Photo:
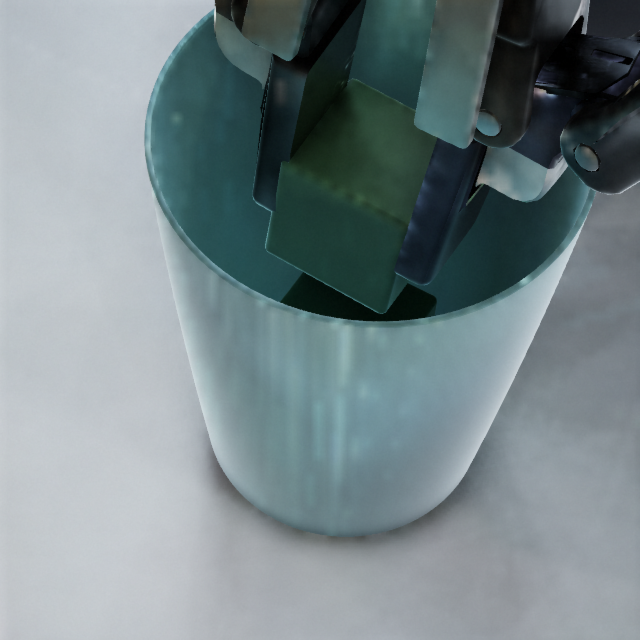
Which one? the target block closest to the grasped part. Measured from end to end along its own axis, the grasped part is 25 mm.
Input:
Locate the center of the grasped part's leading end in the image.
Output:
(356, 240)

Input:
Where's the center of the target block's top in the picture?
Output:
(349, 312)

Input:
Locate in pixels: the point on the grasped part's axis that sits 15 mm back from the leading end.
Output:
(369, 187)

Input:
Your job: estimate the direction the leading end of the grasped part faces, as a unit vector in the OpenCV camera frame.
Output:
[-0.14, 0.59, 0.79]

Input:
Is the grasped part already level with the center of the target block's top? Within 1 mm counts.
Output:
No

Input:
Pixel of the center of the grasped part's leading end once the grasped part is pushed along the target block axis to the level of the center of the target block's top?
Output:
(350, 297)

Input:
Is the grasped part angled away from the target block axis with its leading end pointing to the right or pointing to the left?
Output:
Left

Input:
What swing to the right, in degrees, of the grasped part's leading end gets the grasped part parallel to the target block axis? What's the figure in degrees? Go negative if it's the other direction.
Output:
+5

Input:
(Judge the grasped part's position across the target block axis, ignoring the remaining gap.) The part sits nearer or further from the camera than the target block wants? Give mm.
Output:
Further, 3.4 mm.

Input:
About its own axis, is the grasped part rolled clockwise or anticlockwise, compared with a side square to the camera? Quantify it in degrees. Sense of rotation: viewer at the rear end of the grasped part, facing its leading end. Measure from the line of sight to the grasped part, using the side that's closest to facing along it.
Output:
19 deg clockwise

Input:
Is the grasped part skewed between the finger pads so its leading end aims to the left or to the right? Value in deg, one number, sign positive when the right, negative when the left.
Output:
-1
